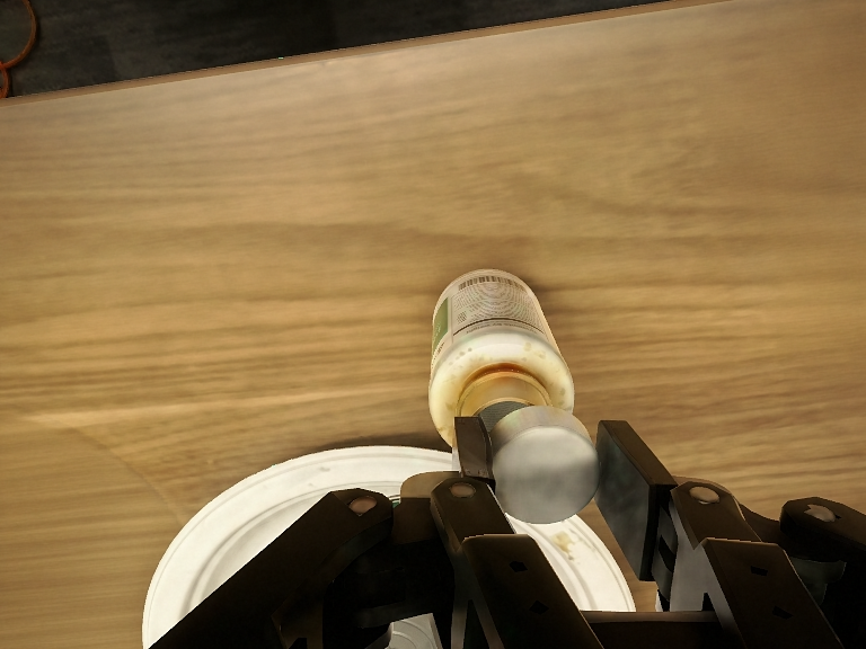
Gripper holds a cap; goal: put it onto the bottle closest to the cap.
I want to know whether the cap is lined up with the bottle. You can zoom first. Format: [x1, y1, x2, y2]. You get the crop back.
[430, 340, 670, 580]
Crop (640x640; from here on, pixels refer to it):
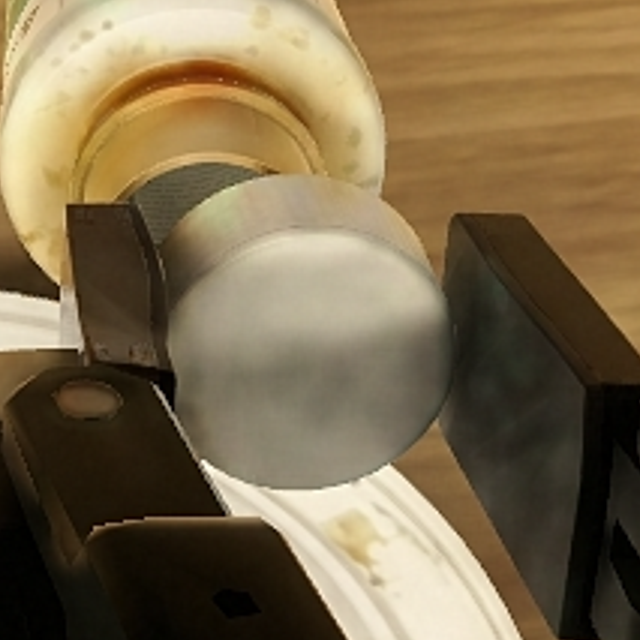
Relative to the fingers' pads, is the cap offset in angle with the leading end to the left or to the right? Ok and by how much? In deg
1° left
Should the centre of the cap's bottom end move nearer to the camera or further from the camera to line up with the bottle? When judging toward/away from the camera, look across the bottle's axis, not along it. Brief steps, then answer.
Leading end at (284, 304), bottle at (209, 256)
Gap along the axis ≈ 5.8 mm
Pushed straight on, it lands at (277, 274)
Its miss has a component of 30.5 px further from the camera
Scale that way ≈ 9.09 px/mm
Offset = 30.5 / 9.09 = 3.4 mm
Answer: Nearer
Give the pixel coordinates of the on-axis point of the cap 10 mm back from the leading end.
(306, 359)
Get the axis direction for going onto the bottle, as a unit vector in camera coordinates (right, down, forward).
[0.02, -0.33, 0.94]
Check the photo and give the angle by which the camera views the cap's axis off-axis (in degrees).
31
